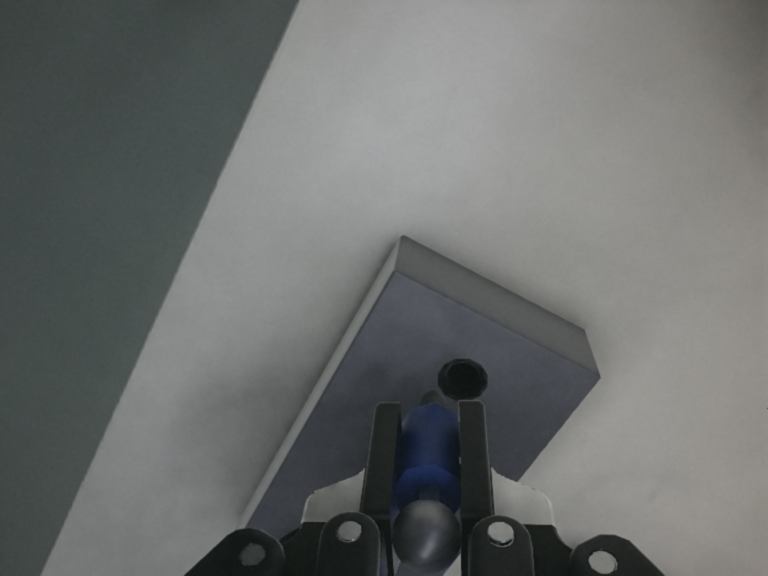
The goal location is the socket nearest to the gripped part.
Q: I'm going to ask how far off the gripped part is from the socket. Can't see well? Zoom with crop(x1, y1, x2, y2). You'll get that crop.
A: crop(350, 320, 510, 480)
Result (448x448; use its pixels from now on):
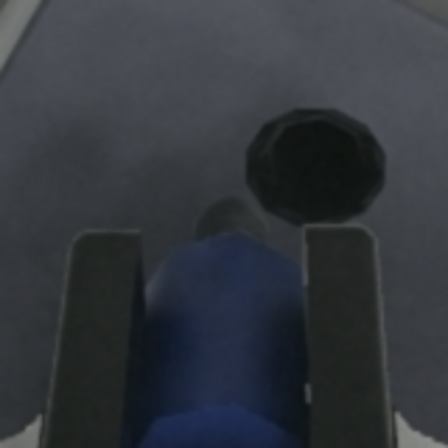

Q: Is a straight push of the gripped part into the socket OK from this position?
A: No. Swing the gripped part's rear end 5 degrees away from the camera, pivoting on its leading end. Move the gripped part 9 mm right and 2 mm towards the camera. Then slide it straight in.
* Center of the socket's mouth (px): (315, 168)
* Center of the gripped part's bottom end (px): (232, 216)
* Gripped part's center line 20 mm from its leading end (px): (227, 319)
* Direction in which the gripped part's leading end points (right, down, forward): [0.09, -0.35, 0.93]
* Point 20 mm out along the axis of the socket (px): (315, 277)
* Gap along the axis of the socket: 8 mm
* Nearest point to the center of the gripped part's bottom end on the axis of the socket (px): (315, 207)
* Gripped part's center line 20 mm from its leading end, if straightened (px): (224, 333)
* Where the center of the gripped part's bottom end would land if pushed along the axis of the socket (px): (234, 177)
